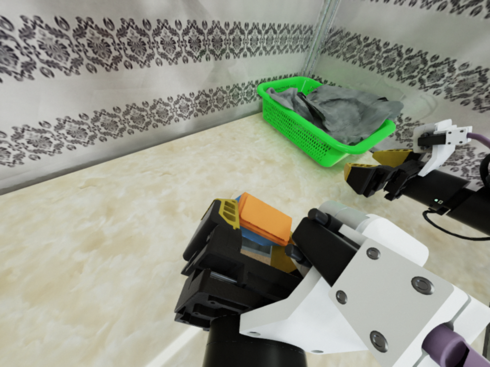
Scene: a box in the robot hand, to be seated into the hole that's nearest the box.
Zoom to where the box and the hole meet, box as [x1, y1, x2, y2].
[190, 160, 290, 260]
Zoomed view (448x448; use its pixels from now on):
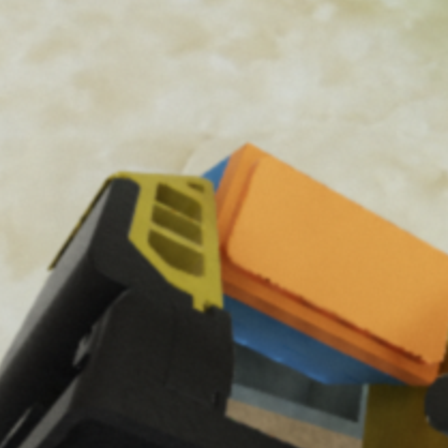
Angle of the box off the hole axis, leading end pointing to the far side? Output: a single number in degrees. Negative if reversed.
0
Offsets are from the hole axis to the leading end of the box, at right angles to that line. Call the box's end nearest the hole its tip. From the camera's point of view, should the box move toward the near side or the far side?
Toward the far side.
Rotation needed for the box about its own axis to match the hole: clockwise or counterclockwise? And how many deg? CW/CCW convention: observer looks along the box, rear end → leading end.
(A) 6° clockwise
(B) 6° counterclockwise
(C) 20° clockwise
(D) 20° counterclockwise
B
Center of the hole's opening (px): [273, 326]
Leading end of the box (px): [251, 287]
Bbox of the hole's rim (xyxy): [148, 228, 375, 423]
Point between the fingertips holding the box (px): [293, 262]
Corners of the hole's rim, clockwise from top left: [187, 228], [375, 302], [357, 423], [148, 355]
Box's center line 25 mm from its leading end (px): [293, 276]
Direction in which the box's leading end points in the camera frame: [-0.43, 0.36, 0.83]
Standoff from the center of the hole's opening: 1.4 mm
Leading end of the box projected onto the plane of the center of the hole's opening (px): [249, 288]
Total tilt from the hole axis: 1°
